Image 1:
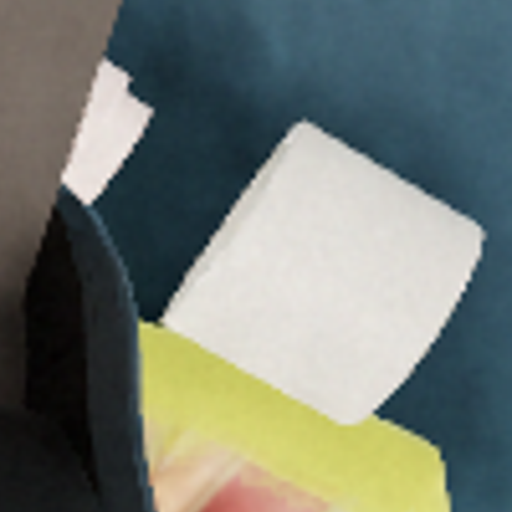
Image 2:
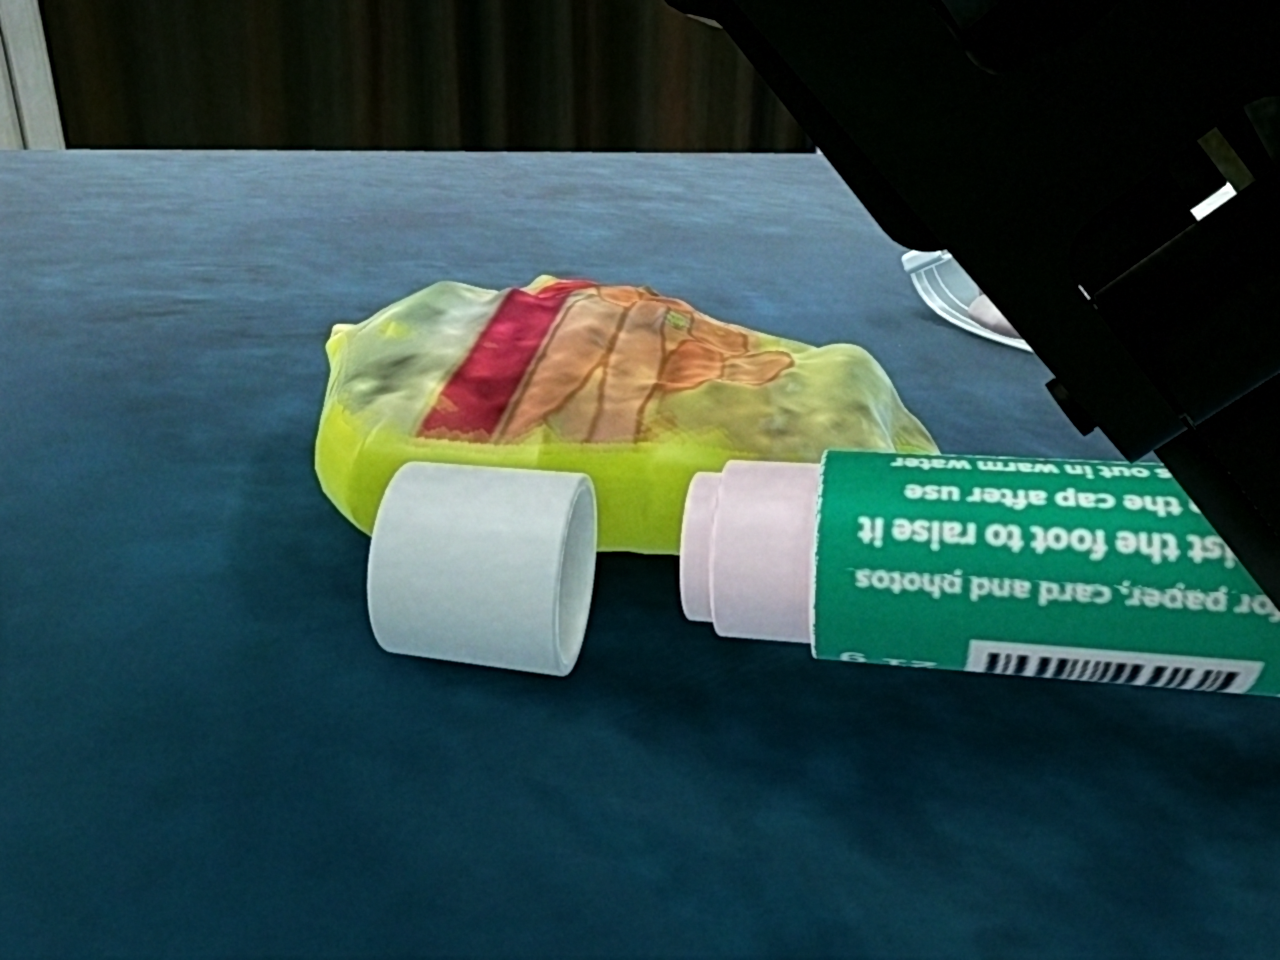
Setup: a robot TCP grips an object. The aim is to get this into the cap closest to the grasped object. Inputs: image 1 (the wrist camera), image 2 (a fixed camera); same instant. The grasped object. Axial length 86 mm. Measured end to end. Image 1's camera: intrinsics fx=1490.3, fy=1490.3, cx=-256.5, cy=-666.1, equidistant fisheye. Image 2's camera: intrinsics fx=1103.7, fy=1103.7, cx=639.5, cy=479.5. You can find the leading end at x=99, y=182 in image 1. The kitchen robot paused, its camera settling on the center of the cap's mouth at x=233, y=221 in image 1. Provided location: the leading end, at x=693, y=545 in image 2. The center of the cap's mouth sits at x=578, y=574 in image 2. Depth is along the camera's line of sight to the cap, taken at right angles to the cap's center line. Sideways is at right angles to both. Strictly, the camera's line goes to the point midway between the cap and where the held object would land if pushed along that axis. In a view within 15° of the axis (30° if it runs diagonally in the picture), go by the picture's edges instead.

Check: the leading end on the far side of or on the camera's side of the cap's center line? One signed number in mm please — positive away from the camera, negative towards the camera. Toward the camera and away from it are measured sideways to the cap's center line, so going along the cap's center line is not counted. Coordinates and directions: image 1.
-3.5
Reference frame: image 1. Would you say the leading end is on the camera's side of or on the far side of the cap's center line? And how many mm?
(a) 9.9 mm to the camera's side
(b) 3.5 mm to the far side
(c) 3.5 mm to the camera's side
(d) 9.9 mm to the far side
c
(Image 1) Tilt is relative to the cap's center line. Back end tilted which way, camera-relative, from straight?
Toward the camera.
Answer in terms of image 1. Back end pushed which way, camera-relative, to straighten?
Away from the camera.
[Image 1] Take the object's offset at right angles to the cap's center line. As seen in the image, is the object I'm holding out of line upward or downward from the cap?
downward
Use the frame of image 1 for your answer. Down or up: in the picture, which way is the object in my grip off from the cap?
down
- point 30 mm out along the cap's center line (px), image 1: x=6, y=78
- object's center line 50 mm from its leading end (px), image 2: x=1108, y=571
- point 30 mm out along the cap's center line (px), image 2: x=809, y=598
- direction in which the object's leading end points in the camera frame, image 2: [-0.97, -0.05, 0.22]
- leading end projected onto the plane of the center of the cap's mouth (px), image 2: x=581, y=534
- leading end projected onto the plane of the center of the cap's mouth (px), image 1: x=213, y=253
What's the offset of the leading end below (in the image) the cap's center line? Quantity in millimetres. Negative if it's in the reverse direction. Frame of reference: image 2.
-5.2
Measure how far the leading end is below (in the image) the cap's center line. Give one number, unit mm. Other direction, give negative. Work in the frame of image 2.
-5.2
